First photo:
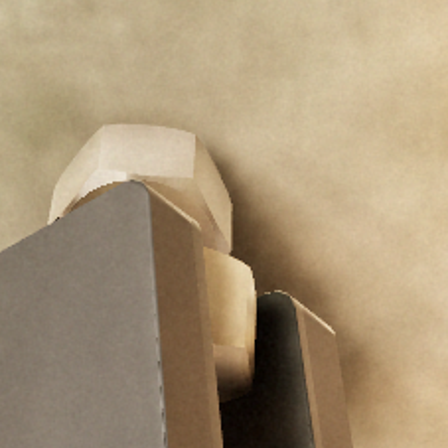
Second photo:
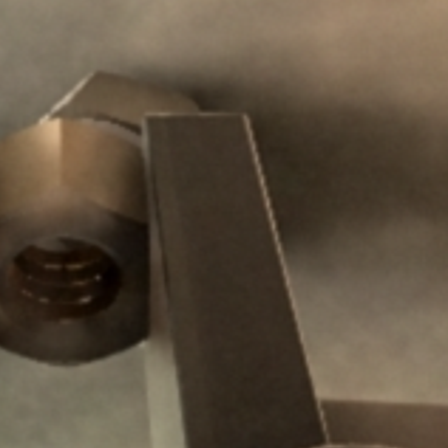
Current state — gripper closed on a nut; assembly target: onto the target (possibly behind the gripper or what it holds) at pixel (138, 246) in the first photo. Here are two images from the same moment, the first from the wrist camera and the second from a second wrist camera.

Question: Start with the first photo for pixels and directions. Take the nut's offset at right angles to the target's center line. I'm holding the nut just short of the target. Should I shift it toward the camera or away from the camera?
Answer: I should shift it away from the camera.
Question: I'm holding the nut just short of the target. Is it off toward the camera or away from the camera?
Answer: It's off toward the camera.
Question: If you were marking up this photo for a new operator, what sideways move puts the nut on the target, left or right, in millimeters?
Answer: Left, 3 mm
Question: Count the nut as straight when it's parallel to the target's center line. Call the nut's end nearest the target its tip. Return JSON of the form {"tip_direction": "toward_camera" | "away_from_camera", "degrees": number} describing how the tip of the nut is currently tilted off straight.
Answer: {"tip_direction": "toward_camera", "degrees": 23}
